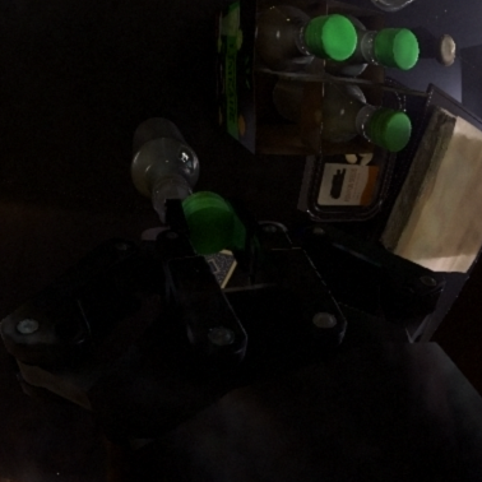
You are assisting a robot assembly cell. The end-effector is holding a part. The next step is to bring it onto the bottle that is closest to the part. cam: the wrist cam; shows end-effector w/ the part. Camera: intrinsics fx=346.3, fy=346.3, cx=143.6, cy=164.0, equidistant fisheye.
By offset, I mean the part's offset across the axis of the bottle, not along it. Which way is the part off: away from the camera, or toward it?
toward
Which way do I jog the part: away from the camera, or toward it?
away
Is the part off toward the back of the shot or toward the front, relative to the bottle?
Toward the front
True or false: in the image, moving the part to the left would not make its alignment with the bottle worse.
True
